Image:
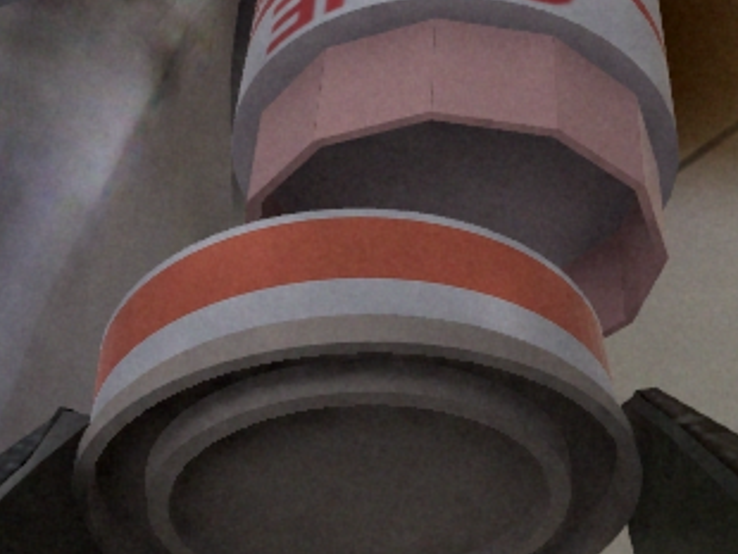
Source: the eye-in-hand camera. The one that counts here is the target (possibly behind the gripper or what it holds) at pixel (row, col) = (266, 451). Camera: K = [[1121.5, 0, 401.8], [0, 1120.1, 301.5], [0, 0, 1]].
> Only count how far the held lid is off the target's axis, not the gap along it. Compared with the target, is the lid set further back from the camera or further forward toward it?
Further back
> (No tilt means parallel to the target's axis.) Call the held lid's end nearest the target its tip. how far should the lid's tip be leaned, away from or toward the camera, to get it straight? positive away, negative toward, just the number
-4°
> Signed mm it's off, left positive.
12.3 mm
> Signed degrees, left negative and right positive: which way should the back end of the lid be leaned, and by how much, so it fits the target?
-6°
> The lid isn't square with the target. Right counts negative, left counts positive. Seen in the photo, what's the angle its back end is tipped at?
-6°
